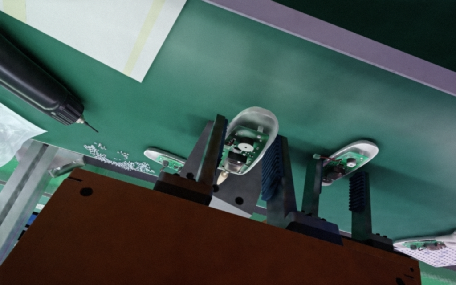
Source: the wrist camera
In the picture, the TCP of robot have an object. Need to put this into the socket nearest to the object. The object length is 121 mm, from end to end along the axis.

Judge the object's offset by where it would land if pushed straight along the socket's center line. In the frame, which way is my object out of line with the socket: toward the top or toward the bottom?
top
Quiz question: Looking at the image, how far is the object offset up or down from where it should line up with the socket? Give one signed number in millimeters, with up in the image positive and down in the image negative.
+1.7 mm
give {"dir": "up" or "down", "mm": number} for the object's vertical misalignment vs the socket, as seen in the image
{"dir": "up", "mm": 1.7}
